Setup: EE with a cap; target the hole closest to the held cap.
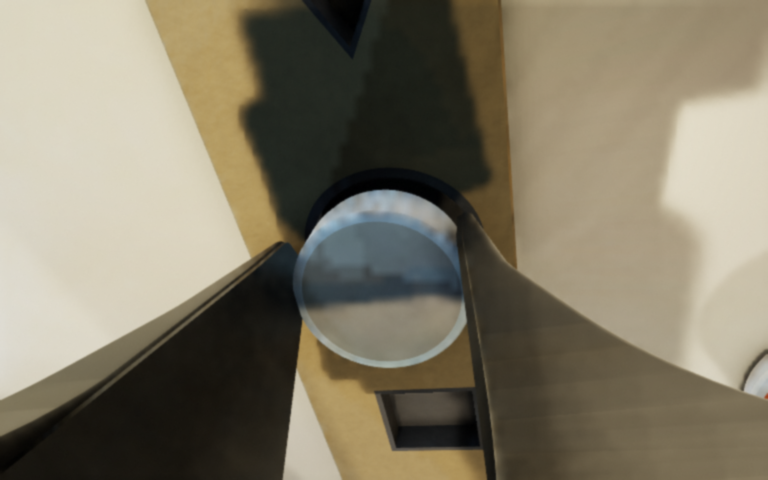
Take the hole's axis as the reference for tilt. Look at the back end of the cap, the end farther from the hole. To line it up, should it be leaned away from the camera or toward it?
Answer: Away
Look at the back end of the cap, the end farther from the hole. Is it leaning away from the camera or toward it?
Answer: Toward it
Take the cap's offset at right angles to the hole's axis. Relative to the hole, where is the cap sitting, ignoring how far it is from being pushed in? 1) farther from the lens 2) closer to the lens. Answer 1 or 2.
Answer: 2
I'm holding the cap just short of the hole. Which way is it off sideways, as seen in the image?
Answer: Left.
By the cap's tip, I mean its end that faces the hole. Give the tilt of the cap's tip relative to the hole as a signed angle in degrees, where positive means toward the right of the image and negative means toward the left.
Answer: +3°
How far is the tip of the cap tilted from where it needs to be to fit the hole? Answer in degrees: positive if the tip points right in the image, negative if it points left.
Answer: +3°
